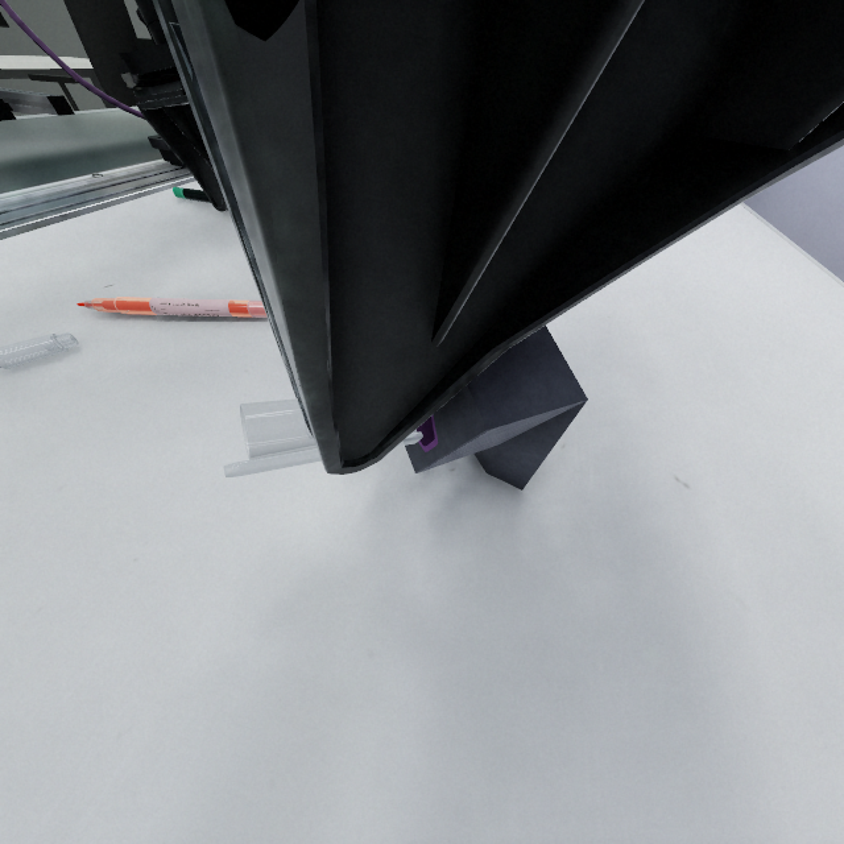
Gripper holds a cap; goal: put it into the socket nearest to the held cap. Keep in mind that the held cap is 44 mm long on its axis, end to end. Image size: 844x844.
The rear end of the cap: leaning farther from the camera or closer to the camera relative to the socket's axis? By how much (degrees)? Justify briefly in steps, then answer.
If it were straight, the cap would be seen about 60° from end-on
It's seen about 58° from end-on
Its rear end leans 60 - 58 = 2° closer to the camera, so its leading end points farther from the camera
Answer: Closer, 2°

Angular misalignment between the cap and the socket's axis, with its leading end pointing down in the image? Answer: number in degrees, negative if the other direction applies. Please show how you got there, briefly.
Leading end at [410, 415]
30 mm back along its center line: [296, 432]
If it were straight, that would be at [296, 441]
The difference has a component of 8.3 px up in the image
At about 4.51 px/mm, that's 8.3 / 4.51 = 1.8 mm
Its rear end leans asin(1.8 / 30) = 3° that way, so its leading end points down in the image
Answer: 3
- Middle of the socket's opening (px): [417, 413]
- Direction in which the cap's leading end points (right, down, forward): [0.81, -0.14, 0.56]
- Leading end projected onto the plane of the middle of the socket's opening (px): [416, 414]
